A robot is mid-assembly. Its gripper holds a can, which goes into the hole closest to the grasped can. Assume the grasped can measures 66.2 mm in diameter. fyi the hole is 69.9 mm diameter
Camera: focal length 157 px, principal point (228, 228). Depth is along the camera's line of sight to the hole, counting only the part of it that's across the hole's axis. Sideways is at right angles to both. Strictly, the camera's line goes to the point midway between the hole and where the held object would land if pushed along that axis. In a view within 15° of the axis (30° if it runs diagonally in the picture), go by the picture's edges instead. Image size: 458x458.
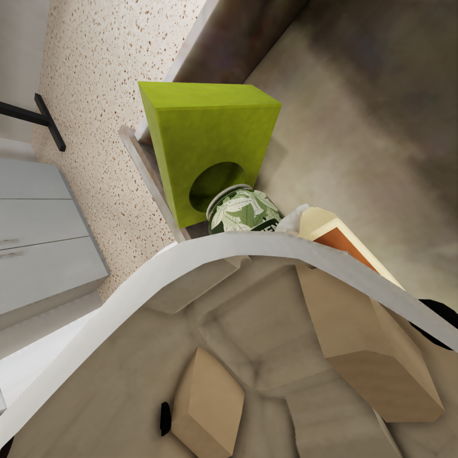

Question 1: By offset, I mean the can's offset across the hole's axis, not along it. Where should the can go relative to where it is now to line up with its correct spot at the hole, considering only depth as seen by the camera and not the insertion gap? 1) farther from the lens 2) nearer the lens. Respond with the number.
1
